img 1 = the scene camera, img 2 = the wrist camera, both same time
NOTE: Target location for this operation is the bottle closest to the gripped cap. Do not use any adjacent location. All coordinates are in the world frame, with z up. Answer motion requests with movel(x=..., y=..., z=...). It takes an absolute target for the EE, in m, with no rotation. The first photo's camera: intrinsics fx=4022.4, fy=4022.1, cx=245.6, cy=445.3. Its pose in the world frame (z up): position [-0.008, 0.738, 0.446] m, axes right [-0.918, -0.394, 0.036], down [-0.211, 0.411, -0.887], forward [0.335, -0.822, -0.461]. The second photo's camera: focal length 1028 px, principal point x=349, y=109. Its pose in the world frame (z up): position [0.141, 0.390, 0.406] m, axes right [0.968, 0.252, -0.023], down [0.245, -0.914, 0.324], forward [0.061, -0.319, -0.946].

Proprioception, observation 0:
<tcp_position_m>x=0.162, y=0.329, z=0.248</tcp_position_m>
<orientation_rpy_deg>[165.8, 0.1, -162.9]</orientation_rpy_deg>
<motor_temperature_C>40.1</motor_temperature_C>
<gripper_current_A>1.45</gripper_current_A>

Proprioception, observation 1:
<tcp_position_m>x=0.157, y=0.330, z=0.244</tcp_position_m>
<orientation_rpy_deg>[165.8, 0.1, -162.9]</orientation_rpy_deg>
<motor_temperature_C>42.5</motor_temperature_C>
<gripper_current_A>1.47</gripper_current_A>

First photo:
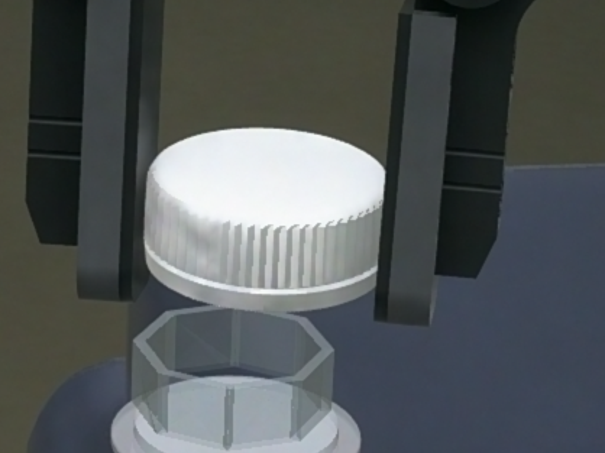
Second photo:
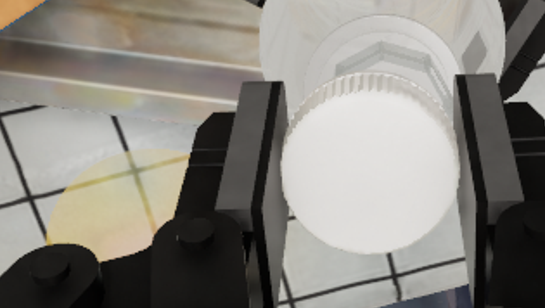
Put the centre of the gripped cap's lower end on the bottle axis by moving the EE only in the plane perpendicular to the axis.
movel(x=0.160, y=0.333, z=0.244)

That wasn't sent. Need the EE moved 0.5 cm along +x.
movel(x=0.162, y=0.330, z=0.244)

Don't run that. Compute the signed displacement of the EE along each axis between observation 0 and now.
x=-0.005, y=0.001, z=-0.004
